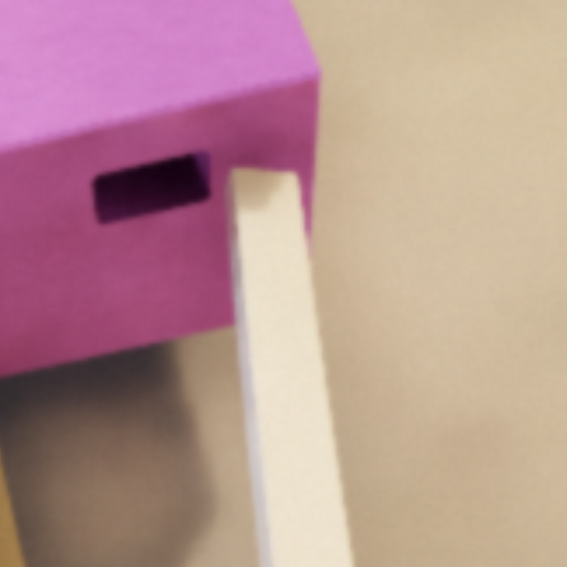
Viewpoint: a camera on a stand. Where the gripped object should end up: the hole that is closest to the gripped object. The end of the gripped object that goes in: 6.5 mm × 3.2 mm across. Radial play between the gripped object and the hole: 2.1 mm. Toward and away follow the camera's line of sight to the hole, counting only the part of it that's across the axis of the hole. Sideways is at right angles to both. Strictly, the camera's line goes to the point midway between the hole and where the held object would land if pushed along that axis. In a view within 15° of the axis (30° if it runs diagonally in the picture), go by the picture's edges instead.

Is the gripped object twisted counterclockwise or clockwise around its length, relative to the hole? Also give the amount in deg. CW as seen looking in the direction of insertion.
clockwise, 14°
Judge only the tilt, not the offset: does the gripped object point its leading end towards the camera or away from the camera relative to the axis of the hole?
away
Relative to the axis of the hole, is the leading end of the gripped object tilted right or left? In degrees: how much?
right, 8°
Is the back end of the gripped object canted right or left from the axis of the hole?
left
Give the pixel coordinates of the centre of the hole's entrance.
(151, 188)
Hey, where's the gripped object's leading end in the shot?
(260, 182)
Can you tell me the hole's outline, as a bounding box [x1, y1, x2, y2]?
[91, 149, 210, 226]
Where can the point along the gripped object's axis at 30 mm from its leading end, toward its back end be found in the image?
(306, 451)
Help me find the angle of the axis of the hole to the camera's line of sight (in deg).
52°
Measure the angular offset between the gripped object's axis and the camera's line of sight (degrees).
44°
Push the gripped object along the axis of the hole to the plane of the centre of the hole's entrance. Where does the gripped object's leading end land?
(249, 154)
